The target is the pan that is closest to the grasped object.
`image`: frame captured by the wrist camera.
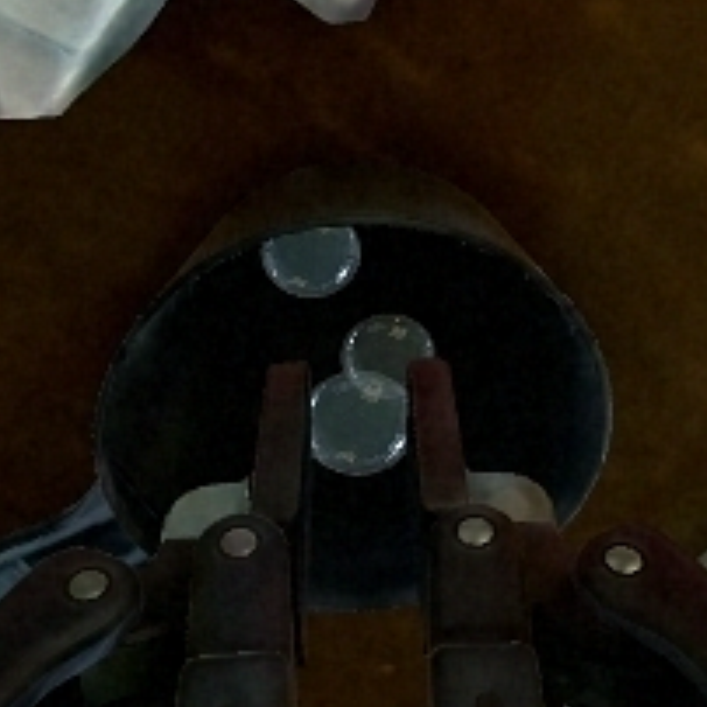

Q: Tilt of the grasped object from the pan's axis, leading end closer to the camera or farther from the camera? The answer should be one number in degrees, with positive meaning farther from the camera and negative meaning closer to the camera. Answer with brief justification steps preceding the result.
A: If it were straight, the grasped object would be seen about 38° from end-on
It's seen about 36° from end-on
Its back end leans 38 - 36 = 2° closer to the camera, so its leading end points farther from the camera
Answer: +2

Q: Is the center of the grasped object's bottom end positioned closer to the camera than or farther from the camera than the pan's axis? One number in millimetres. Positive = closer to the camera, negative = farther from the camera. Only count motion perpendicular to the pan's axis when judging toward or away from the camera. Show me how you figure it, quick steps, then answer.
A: Leading end at (358, 410), pan at (355, 435)
Gap along the axis ≈ 6.0 mm
Pushed straight in, it lands at (358, 388)
Its miss has a component of 46.7 px closer to the camera
Scale that way ≈ 4.62 px/mm
Offset = 46.7 / 4.62 = 10.1 mm
Answer: +10.1

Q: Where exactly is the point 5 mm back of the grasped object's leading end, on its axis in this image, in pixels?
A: (359, 428)

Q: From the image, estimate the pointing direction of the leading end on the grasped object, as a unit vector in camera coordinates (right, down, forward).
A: [-0.07, -0.46, 0.88]

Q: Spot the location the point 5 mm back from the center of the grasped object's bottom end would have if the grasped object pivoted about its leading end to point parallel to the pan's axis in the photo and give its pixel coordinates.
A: (358, 429)

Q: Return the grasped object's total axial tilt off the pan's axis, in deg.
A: 2
